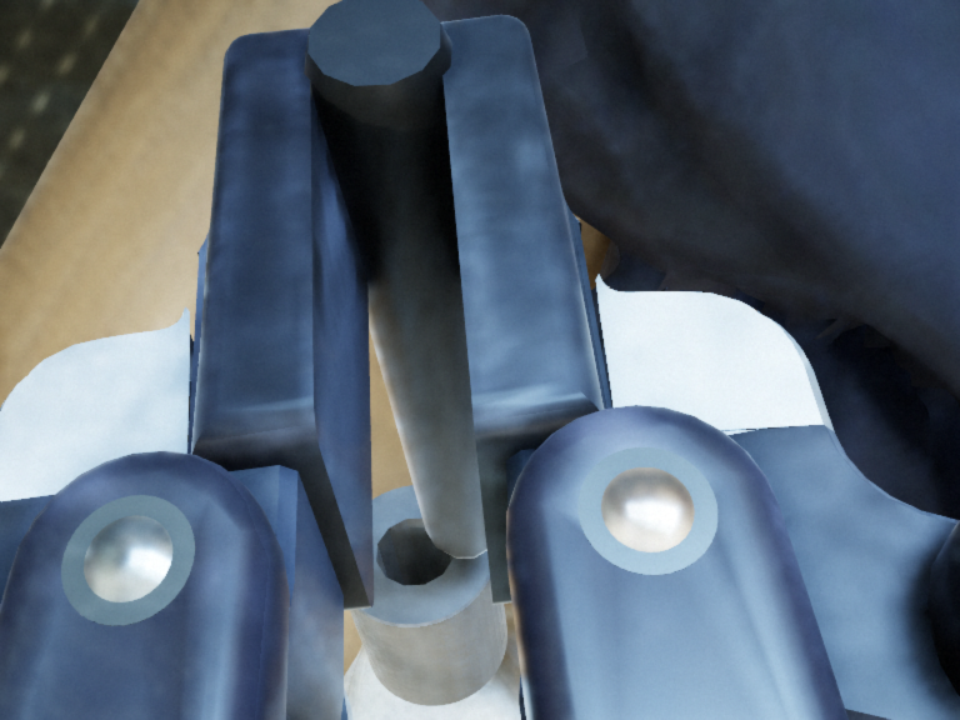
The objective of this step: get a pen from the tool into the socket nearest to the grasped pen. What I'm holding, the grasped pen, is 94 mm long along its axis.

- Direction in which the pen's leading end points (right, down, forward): [0.05, 0.49, 0.87]
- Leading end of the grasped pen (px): [465, 529]
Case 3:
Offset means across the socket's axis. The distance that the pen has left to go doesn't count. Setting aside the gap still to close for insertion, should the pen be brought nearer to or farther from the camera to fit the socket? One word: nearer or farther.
farther
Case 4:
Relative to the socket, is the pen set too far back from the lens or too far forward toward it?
Too far forward toward the lens, 3 mm.
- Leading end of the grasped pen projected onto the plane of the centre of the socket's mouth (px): [470, 556]
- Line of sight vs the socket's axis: 31°
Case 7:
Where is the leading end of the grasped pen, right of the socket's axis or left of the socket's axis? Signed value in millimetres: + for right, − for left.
8
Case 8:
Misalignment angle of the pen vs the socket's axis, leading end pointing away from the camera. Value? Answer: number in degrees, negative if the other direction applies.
11
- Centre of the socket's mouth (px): [415, 550]
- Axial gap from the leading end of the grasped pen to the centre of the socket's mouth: 8 mm
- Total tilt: 11°
